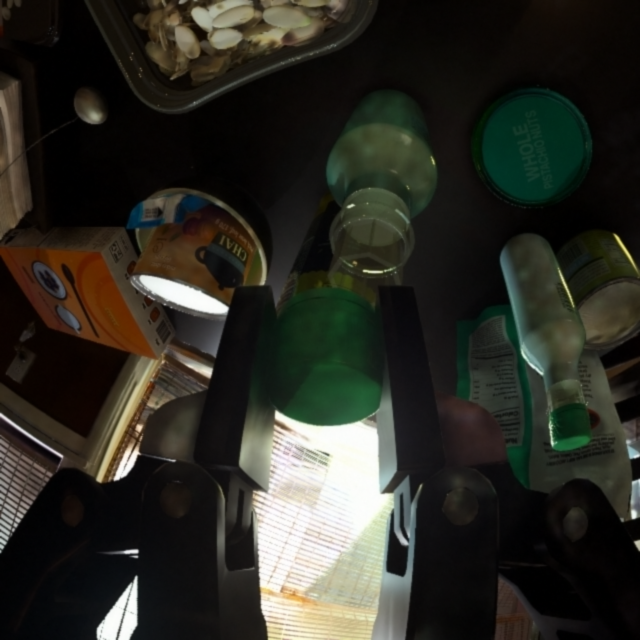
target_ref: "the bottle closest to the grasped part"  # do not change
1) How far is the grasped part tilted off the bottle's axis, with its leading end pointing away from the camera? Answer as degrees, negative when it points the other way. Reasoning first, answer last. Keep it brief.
If it were straight, the grasped part would be seen about 53° from end-on
It's seen about 44° from end-on
Its back end leans 53 - 44 = 9° towards the camera, so its leading end points away from the camera
Answer: +9

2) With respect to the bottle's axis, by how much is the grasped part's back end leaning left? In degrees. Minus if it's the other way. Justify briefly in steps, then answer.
Leading end at (328, 328)
10 mm back along its center line: (326, 361)
If it were straight, that would be at (319, 364)
The difference has a component of 7.1 px right
At about 4.64 px/mm, that's 7.1 / 4.64 = 1.5 mm
Its back end leans asin(1.5 / 10) = 9° that way, so its leading end points left
Answer: -9

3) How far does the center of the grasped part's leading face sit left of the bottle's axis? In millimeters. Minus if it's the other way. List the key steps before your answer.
Leading end at (328, 328), bottle at (364, 281)
Gap along the axis ≈ 17.3 mm
Pushed straight on, it lands at (340, 278)
Its miss has a component of 24.2 px left
Scale that way ≈ 3.73 px/mm
Offset = 24.2 / 3.73 = 6.5 mm
Answer: +6.5

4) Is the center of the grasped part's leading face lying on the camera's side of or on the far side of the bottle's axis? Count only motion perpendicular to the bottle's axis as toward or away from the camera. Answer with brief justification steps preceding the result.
Leading end at (328, 328), bottle at (364, 281)
Gap along the axis ≈ 17.3 mm
Pushed straight on, it lands at (340, 278)
Its miss has a component of 2.1 px away from the camera
Scale that way ≈ 2.7 px/mm
Offset = 2.1 / 2.7 = 0.8 mm
Answer: Far side
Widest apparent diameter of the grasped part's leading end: 104 px
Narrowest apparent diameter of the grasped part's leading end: 75 px
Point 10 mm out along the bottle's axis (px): (359, 309)
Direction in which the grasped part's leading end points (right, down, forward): [0.05, -0.68, 0.73]
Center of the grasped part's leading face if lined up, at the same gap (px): (355, 332)
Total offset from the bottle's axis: 6.5 mm
